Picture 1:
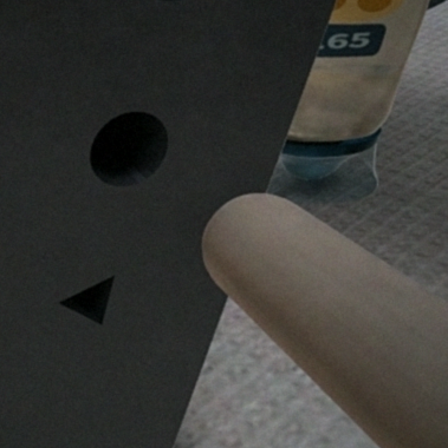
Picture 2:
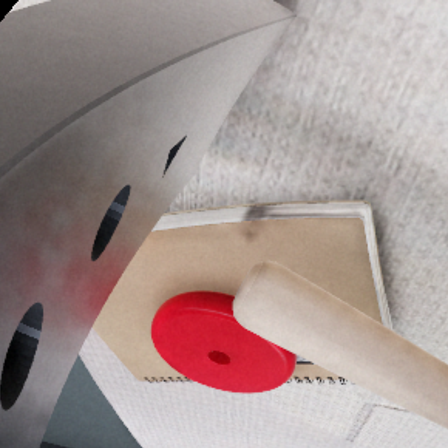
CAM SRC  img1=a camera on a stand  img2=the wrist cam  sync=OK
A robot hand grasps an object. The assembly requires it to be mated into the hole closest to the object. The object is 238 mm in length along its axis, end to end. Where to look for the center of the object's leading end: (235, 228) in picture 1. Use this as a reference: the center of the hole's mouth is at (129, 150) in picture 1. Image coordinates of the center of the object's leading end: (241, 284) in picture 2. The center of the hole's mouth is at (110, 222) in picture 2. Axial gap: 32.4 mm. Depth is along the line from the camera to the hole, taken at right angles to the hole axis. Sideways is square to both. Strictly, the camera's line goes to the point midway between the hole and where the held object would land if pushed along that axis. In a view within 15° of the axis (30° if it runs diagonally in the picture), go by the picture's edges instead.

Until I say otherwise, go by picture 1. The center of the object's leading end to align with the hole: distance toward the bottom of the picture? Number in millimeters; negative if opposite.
2.0
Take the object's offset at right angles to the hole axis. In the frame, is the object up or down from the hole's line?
It's up from the line in the frame.
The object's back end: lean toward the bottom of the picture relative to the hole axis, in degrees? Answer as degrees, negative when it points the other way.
-2
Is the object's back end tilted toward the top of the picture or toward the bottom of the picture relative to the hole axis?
up
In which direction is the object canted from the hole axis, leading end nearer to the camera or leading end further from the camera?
further
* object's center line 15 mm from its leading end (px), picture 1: (309, 286)
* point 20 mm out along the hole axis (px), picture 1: (182, 198)
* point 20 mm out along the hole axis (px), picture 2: (190, 259)
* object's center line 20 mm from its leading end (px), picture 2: (321, 326)
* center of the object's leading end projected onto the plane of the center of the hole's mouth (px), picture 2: (108, 222)
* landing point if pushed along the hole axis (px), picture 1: (136, 142)
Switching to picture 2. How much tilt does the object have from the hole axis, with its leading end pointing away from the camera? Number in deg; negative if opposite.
2
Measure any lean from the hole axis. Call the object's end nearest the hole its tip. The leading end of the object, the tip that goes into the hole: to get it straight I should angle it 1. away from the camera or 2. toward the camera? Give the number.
2
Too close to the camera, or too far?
Too close.
